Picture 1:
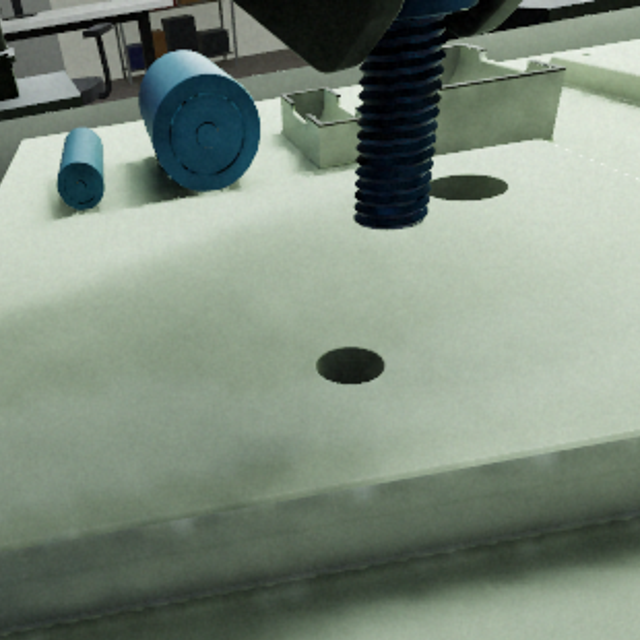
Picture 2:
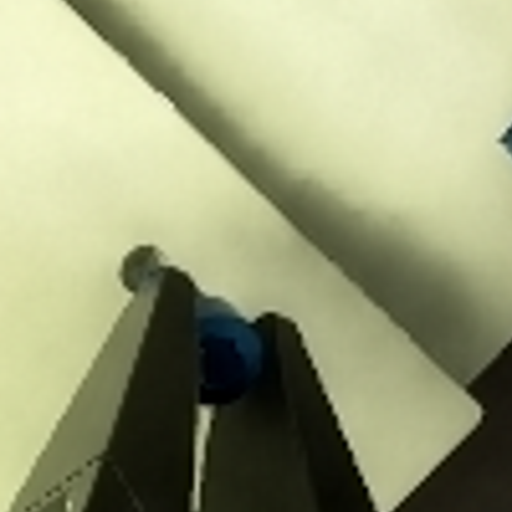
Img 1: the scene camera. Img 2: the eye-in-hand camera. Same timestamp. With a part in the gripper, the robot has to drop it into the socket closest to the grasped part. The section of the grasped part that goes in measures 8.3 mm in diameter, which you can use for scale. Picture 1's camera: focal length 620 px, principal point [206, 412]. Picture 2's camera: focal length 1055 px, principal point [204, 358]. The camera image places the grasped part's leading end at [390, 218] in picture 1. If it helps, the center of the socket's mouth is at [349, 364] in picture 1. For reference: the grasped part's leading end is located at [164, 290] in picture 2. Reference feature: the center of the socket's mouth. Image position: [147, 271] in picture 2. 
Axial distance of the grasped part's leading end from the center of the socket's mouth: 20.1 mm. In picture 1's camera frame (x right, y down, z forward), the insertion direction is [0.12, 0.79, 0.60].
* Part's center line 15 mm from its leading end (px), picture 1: [400, 72]
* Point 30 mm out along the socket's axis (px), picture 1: [354, 130]
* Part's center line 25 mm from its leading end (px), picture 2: [209, 353]
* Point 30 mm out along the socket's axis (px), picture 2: [195, 336]
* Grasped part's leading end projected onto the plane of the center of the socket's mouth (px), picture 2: [135, 251]
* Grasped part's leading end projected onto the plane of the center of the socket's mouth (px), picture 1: [382, 364]
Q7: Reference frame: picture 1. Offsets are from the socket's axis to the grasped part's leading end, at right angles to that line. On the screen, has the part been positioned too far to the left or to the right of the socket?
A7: It has been positioned too far to the right.
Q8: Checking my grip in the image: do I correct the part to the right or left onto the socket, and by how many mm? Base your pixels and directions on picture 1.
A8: Left, 4.2 mm
